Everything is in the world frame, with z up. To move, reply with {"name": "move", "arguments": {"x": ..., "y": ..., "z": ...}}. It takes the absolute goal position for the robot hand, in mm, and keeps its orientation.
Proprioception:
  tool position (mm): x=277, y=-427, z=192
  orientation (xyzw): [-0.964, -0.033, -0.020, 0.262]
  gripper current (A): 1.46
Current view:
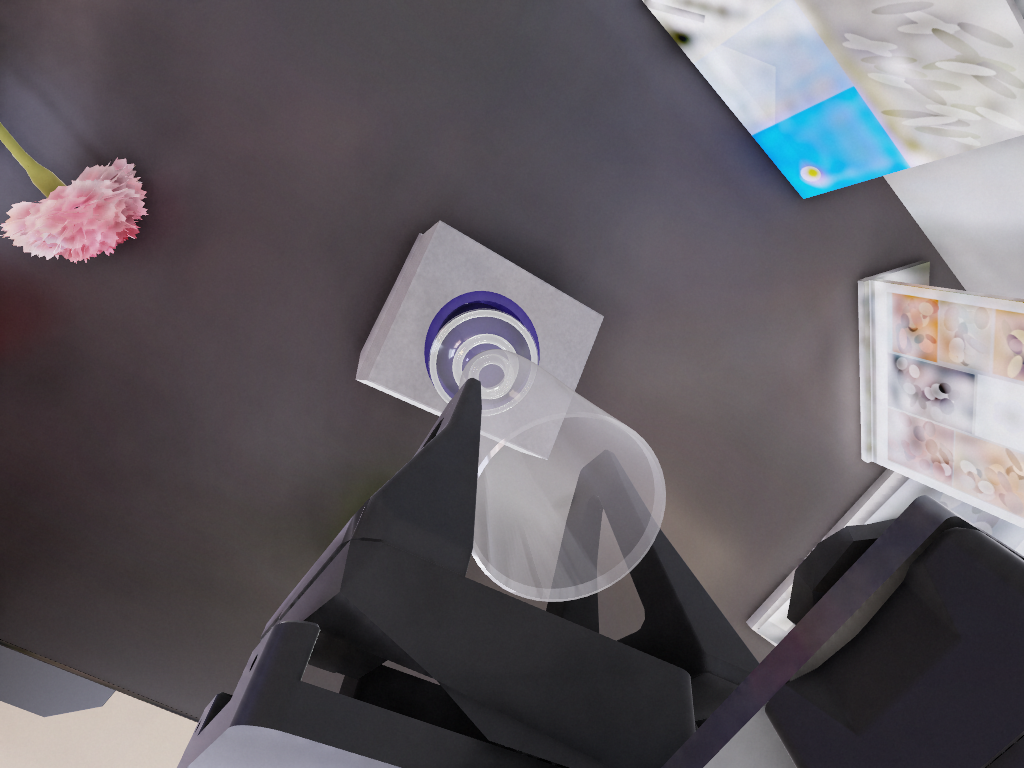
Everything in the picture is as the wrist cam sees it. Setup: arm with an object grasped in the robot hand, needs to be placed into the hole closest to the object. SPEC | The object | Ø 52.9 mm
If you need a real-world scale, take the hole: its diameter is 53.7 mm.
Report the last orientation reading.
[-0.964, -0.033, -0.020, 0.262]

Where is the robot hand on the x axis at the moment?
277

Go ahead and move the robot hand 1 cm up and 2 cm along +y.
{"name": "move", "arguments": {"x": 277, "y": -407, "z": 202}}
